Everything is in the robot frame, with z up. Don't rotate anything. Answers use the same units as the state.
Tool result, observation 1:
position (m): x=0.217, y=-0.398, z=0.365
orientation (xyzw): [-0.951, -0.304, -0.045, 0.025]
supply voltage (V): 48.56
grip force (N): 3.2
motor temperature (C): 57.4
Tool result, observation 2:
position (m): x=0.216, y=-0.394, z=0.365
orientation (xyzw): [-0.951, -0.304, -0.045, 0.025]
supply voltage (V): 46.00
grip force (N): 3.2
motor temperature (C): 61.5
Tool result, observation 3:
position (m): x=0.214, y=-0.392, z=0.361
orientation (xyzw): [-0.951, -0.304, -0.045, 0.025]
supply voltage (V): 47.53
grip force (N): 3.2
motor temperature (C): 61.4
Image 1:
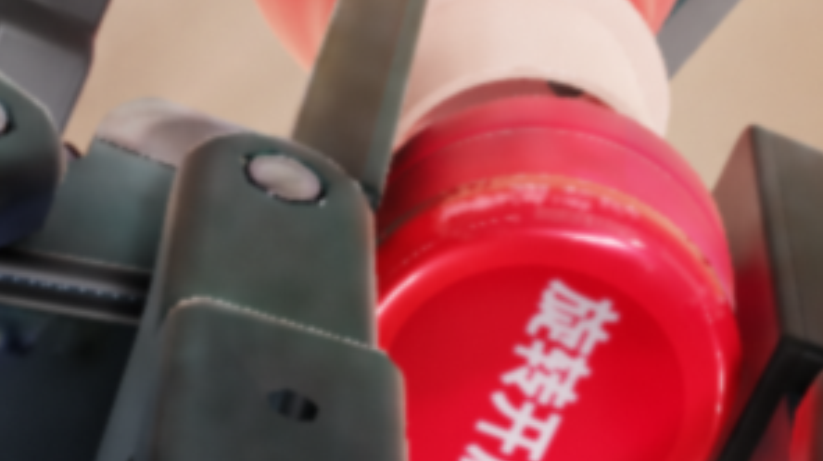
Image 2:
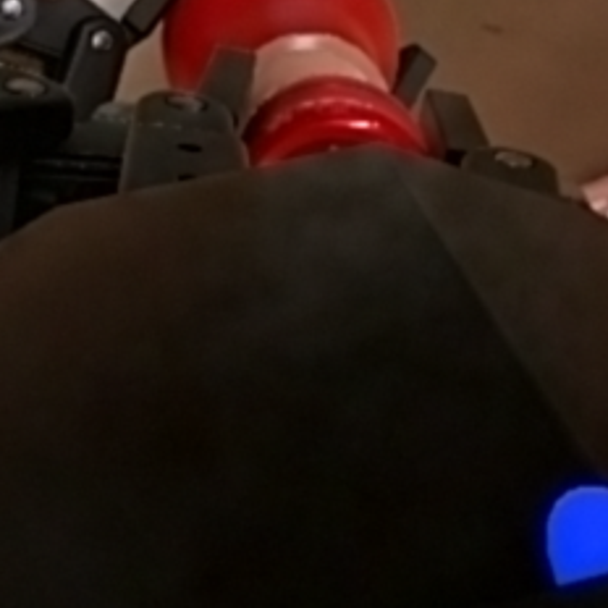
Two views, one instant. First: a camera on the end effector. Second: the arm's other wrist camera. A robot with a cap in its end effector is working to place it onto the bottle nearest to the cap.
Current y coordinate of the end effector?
-0.392 m
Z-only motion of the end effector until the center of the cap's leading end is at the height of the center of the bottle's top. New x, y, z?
x=0.214, y=-0.392, z=0.352
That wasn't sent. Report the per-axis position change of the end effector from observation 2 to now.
x=-0.002, y=0.002, z=-0.004
